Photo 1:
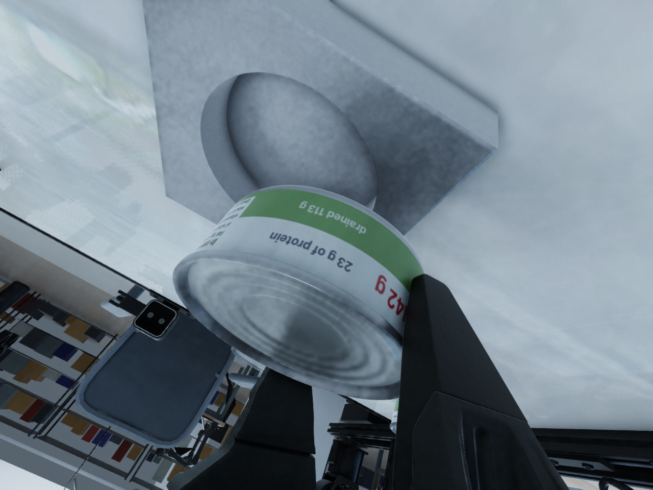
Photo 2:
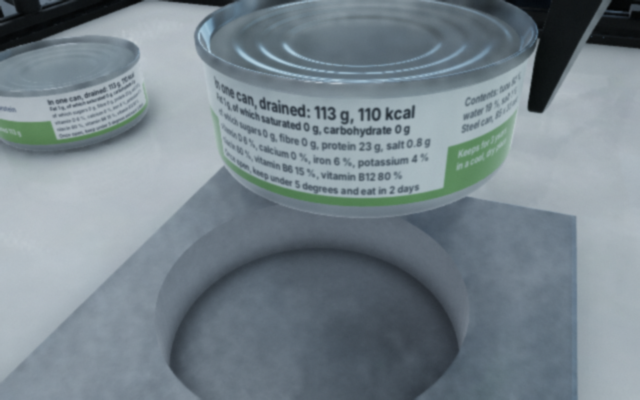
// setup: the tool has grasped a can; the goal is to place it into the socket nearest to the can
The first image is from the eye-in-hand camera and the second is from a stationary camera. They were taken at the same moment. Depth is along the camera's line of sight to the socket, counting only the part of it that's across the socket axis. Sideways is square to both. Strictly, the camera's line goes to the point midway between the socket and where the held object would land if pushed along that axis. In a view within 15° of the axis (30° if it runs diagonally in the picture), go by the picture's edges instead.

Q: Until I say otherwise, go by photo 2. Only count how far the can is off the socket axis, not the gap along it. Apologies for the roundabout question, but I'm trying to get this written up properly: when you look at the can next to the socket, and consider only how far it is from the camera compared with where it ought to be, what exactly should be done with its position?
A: Move it closer to the camera

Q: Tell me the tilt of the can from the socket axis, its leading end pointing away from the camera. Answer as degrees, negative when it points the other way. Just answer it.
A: -0.2
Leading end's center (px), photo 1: [323, 264]
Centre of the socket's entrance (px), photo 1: [284, 176]
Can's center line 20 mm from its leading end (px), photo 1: [304, 305]
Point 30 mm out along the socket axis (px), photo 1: [251, 219]
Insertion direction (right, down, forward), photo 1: [0.35, -0.71, 0.61]
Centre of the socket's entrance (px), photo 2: [311, 288]
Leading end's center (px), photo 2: [360, 140]
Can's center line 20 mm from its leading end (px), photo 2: [361, 75]
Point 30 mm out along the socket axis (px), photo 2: [307, 199]
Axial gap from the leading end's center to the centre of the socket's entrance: 30 mm
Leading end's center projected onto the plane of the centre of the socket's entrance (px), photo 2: [359, 221]
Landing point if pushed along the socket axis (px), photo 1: [345, 217]
